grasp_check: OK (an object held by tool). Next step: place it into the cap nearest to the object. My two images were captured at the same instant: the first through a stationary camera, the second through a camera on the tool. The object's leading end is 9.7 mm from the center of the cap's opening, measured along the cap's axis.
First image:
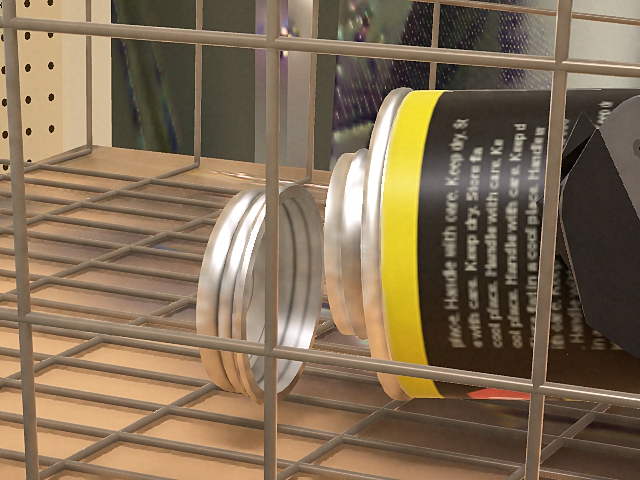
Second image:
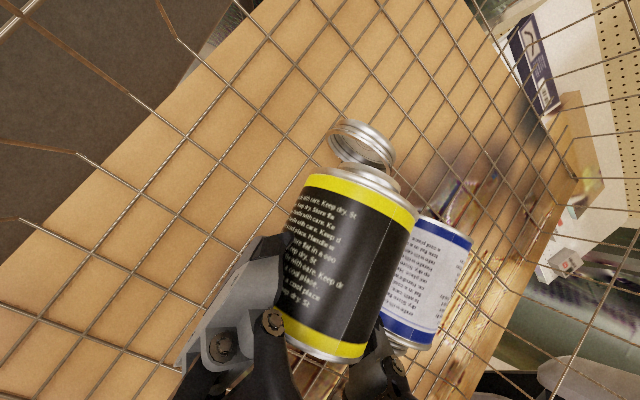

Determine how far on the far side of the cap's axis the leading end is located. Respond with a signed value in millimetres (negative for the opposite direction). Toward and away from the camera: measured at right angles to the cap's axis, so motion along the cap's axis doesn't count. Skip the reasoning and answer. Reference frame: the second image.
-5.2
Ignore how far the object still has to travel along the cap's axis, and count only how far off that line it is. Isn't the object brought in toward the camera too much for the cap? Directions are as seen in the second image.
Yes
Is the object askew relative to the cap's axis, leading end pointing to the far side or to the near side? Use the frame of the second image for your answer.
far side
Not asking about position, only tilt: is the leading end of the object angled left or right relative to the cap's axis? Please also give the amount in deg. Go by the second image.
9° left
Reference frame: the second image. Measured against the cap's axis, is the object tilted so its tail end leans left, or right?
right
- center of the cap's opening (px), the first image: (285, 295)
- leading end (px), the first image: (346, 243)
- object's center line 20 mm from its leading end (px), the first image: (435, 244)
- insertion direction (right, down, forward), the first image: [-0.93, -0.12, 0.35]
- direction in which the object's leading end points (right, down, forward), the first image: [-0.97, 0.00, 0.26]
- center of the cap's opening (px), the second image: (356, 156)
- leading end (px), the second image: (368, 179)
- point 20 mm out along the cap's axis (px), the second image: (339, 182)
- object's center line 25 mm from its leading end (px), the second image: (351, 216)
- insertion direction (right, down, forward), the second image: [0.56, -0.82, 0.12]
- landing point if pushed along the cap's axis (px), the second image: (376, 166)
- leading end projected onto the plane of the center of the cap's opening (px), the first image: (305, 238)
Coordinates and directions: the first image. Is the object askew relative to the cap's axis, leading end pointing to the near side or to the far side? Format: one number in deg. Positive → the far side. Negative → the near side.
-5
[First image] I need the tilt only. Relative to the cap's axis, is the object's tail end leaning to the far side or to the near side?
far side
